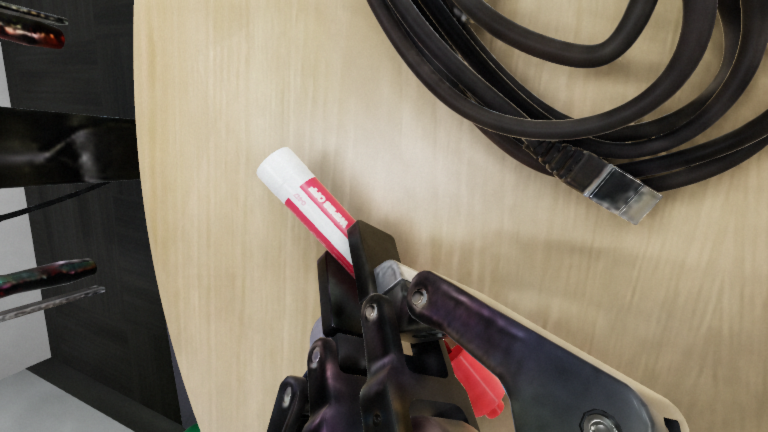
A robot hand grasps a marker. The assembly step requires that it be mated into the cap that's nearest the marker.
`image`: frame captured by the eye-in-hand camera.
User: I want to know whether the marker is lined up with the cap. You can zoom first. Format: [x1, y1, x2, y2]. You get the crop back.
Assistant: [410, 290, 510, 390]
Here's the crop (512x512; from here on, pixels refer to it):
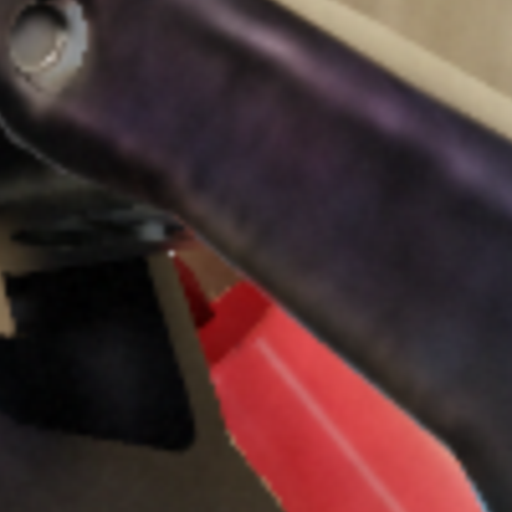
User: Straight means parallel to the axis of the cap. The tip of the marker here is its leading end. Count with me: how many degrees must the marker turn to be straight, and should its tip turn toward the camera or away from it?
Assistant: 8.9 degrees, toward the camera.
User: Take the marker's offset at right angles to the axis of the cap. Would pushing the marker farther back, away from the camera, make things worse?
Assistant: Yes
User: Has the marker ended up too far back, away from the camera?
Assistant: Yes
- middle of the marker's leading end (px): x=203, y=318
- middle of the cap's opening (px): x=214, y=334
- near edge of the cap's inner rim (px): x=230, y=353
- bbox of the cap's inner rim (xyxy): [150, 276, 278, 394]
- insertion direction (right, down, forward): [0.64, 0.76, -0.15]
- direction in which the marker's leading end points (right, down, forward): [0.68, 0.73, 0.02]
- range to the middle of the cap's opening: 16.1 cm
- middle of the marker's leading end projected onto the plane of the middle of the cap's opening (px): x=210, y=326
